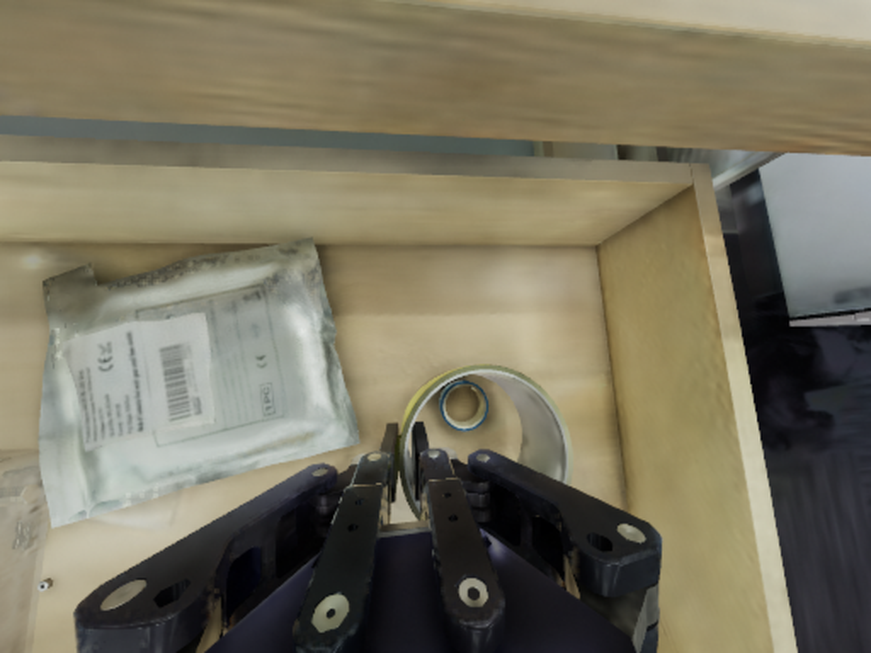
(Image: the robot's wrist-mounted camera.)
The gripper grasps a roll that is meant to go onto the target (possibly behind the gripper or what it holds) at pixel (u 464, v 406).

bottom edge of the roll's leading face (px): (467, 503)
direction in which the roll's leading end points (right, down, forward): [-0.10, 0.19, 0.98]
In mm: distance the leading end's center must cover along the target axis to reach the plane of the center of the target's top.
Hard to tell at this size: about 0 to 12 mm. A closer look would help.
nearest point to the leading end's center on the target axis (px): (467, 407)
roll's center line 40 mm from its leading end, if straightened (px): (481, 453)
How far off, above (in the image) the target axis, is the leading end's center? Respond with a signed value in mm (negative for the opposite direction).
-16.0
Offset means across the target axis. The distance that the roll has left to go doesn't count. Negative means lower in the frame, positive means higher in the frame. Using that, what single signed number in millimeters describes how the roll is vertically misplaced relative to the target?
-16.0 mm
